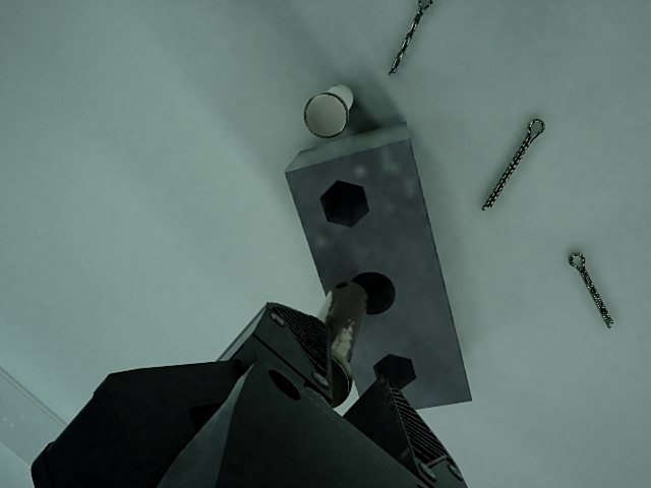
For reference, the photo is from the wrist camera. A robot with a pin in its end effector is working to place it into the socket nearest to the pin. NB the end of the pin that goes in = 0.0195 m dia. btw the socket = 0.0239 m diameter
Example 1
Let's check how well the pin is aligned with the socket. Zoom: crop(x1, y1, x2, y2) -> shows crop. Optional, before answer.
crop(250, 210, 420, 380)
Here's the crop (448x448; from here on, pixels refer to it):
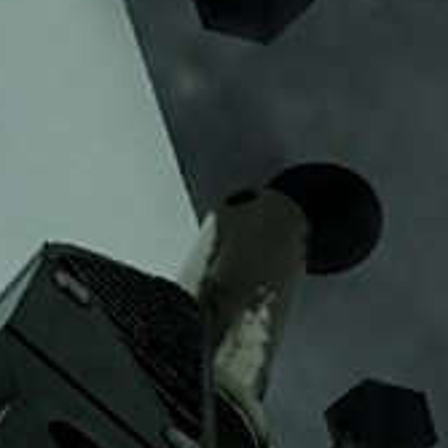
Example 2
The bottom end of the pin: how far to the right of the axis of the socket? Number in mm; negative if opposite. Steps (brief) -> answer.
Leading end at [259, 235], socket at [319, 219]
Gap along the axis ≈ 14.4 mm
Pushed straight in, it lands at [264, 198]
Its miss has a component of 56.2 px to the left
Scale that way ≈ 5.34 px/mm
Offset = 56.2 / 5.34 = 10.5 mm
Final answer: -10.5
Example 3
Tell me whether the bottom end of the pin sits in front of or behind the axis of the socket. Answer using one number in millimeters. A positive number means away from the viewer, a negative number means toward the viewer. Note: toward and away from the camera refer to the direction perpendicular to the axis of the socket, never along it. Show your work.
Leading end at [259, 235], socket at [319, 219]
Gap along the axis ≈ 14.4 mm
Pushed straight in, it lands at [264, 198]
Its miss has a component of 14.7 px toward the viewer
Scale that way ≈ 4.73 px/mm
Offset = 14.7 / 4.73 = 3.1 mm
Final answer: -3.1
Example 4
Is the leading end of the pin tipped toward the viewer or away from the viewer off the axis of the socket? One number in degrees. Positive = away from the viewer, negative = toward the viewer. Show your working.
Leading end at [259, 235]
30 mm back along its center line: [223, 320]
If it were straight, that would be at [244, 327]
The difference has a component of 3.7 px toward the viewer
At about 5.45 px/mm, that's 3.7 / 5.45 = 0.7 mm
Its rear end leans asin(0.7 / 30) = 1° that way, so its leading end points away from the viewer
Final answer: 1
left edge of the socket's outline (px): [255, 212]
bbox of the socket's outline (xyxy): [255, 162, 383, 275]
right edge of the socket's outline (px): [382, 227]
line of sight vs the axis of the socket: 28°
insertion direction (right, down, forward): [0.12, -0.38, 0.92]
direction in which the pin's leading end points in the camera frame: [0.23, -0.34, 0.91]
